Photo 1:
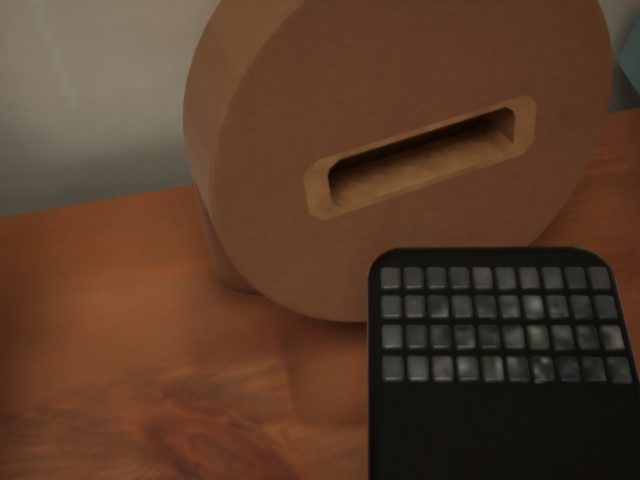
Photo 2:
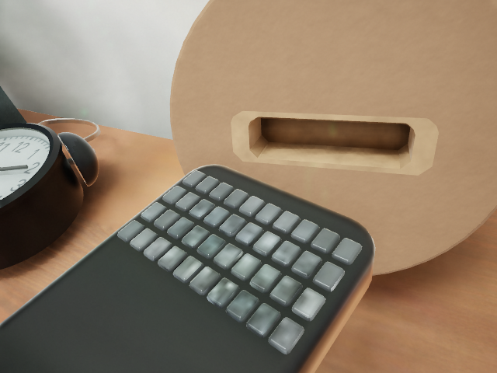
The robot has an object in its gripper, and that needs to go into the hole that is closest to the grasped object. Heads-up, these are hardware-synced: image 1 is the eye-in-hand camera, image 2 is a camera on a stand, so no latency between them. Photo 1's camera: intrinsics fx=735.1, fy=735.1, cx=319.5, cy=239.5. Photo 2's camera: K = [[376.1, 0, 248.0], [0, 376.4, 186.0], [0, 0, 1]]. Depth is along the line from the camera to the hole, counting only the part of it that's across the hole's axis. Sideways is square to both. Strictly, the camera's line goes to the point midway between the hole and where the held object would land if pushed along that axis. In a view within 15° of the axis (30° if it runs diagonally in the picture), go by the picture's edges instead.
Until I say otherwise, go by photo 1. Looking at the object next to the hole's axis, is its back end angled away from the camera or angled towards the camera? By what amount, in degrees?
0°
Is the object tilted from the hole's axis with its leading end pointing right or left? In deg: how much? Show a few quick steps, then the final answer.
Leading end at [484, 257]
50 mm back along its center line: [507, 460]
If it were straight, that would be at [614, 411]
The difference has a component of 115.2 px left
At about 5.02 px/mm, that's 115.2 / 5.02 = 22.9 mm
Its back end leans asin(22.9 / 50) = 27° that way, so its leading end points right
=> Right, 27°
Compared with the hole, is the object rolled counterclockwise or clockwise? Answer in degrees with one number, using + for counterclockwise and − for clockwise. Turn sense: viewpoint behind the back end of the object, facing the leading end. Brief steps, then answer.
Across its leading end, its midline runs from [382, 257] to [586, 257]
Matched to the hole, that would run from [382, 259] to [587, 255]
So it's rolled about 2° clockwise
=> -2
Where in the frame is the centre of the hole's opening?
[424, 157]
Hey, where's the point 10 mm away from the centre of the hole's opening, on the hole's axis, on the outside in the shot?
[440, 175]
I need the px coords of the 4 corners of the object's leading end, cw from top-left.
[383, 243], [593, 242], [581, 270], [382, 271]
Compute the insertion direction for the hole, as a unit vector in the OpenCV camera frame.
[-0.34, -0.58, 0.74]
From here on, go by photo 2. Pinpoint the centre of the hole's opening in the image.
[326, 142]
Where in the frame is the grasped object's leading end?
[285, 203]
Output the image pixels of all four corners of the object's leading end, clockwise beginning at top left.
[216, 159], [373, 223], [369, 256], [223, 189]
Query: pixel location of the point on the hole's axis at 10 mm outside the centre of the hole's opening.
[322, 152]
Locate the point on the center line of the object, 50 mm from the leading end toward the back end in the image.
[145, 352]
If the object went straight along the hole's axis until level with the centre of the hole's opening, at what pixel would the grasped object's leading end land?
[310, 144]
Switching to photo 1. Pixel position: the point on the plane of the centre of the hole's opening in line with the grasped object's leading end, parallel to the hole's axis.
[407, 166]
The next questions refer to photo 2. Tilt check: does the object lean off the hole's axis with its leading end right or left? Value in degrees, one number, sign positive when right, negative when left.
18
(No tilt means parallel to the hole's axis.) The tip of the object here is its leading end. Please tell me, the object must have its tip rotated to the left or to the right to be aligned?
To the left.
